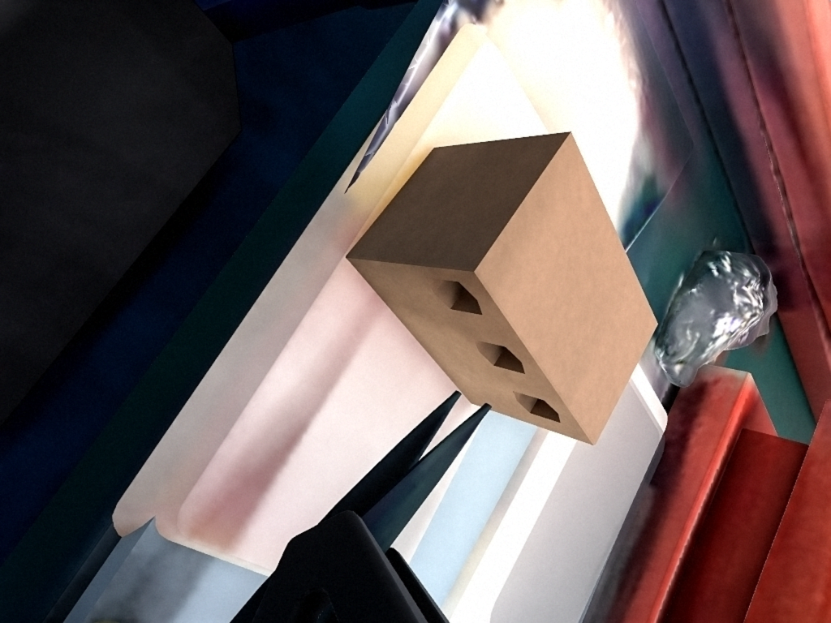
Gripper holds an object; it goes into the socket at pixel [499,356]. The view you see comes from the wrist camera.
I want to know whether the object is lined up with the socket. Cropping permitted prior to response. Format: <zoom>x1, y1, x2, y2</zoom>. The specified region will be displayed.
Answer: <zoom>320, 200, 680, 560</zoom>
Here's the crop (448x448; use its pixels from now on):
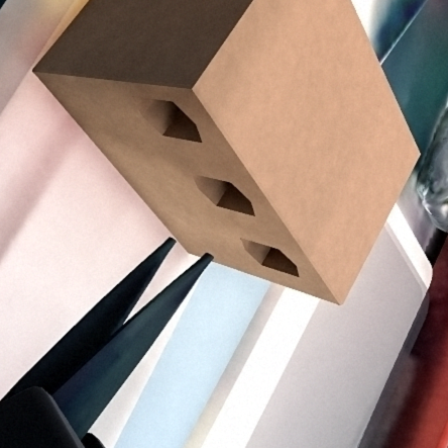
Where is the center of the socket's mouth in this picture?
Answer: [223, 194]
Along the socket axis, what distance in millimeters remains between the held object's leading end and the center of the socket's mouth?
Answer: 14.8 mm
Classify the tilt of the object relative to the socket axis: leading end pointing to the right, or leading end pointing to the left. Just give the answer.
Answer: right
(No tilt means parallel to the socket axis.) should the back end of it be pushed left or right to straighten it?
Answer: right
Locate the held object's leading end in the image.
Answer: [191, 245]
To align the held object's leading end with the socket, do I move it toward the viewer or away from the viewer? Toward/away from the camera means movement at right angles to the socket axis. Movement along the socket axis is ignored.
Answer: away
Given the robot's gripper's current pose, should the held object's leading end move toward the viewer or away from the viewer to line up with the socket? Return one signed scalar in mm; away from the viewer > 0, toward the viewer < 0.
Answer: 9.1
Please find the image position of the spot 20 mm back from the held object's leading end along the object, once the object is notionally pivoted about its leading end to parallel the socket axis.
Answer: [129, 344]
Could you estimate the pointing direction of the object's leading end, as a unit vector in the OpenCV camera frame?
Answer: [0.66, -0.68, 0.32]
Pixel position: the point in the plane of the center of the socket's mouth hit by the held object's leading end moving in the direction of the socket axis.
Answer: [233, 179]
